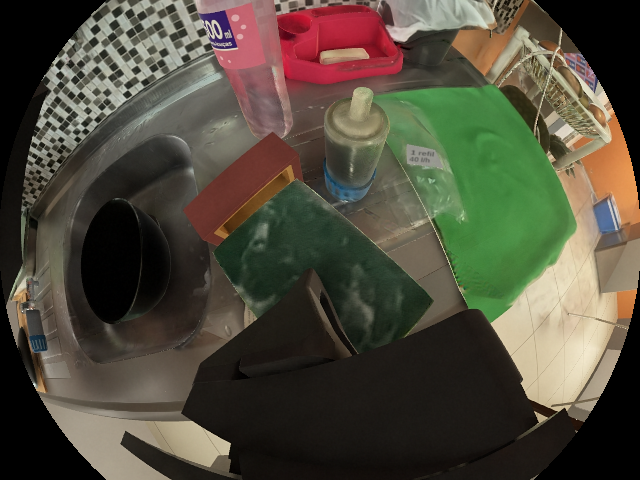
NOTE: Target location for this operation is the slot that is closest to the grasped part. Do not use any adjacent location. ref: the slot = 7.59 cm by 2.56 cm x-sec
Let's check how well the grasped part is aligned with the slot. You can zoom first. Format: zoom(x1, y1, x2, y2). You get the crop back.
zoom(120, 80, 490, 450)
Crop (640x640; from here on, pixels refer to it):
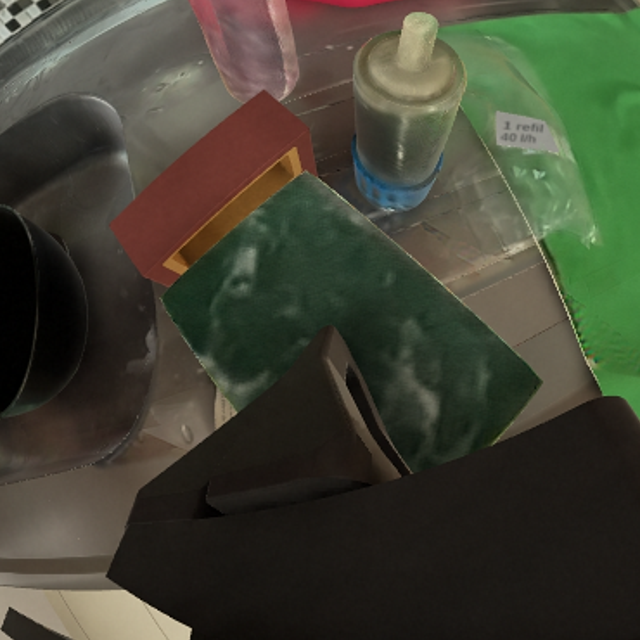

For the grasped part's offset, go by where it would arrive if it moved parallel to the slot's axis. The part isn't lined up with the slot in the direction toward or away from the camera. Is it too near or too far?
Too near

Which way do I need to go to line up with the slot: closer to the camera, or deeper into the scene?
Deeper into the scene.

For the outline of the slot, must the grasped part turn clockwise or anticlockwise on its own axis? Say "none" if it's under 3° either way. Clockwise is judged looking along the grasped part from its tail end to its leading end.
none

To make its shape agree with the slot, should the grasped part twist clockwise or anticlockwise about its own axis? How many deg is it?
2° anticlockwise

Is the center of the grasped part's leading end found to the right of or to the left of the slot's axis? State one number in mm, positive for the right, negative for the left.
-7.1

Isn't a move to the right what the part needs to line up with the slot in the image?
Yes

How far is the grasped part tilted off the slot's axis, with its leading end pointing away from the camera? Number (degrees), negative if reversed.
+13

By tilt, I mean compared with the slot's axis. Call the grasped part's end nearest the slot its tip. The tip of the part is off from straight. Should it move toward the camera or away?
toward

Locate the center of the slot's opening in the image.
(236, 213)

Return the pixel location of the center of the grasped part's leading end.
(241, 243)

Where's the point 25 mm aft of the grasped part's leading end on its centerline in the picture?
(278, 285)

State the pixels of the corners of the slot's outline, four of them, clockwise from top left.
(170, 258), (288, 153), (295, 176), (191, 270)

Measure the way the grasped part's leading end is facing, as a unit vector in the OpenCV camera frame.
[-0.67, -0.65, 0.36]

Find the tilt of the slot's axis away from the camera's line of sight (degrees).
63

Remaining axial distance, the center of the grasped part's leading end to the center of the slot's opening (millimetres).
29.1 mm

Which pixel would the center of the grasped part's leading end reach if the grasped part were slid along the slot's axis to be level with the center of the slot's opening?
(200, 196)

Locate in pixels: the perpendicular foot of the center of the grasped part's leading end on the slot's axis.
(272, 253)
